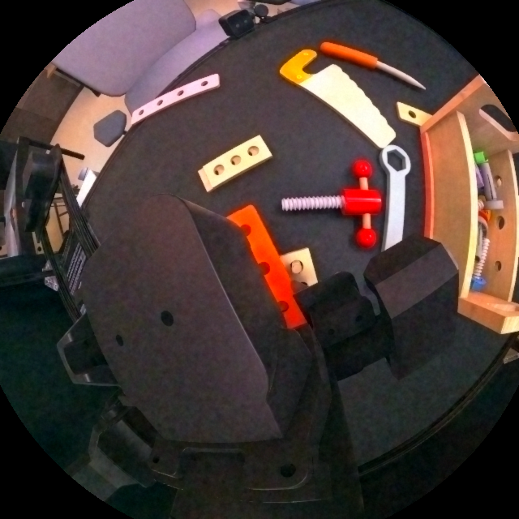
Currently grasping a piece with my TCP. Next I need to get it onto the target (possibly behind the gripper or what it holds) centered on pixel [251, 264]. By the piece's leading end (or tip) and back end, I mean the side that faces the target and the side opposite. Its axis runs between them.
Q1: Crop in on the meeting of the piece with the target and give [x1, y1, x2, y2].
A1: [170, 150, 370, 350]
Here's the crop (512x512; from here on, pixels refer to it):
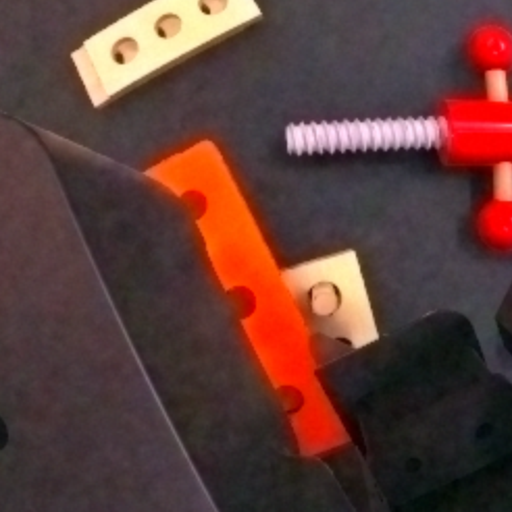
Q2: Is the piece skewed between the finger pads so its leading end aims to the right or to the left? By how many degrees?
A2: Unclear from this view: probably between 5.0 degrees left and 23.0 degrees right. I'd look again from closer, or from another side.
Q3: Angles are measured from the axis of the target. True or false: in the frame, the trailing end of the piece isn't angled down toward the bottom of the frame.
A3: True
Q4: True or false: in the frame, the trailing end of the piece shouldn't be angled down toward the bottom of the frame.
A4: False
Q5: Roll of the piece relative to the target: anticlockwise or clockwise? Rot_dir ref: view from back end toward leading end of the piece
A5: anticlockwise
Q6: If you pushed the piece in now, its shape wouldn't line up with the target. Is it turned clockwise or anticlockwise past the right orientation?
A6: It's turned anticlockwise past it.
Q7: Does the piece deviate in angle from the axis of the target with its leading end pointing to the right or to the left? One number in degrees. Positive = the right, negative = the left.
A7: +4.4
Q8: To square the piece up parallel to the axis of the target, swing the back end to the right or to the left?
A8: right
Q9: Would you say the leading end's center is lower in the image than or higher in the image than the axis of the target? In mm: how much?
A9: lower, 0.1 mm
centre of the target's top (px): (209, 293)
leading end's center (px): (245, 304)
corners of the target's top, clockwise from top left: (117, 184), (185, 148), (304, 405), (232, 432)
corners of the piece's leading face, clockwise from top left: (140, 184), (214, 141), (357, 431), (274, 466)
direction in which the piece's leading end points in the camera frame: [0.25, 0.01, 0.97]
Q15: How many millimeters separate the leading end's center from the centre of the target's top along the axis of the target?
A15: Can't tell exactly from nearly end-on: probably 8 to 29 mm. A look from the side would settle it.
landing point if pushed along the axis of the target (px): (254, 294)
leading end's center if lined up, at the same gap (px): (193, 302)
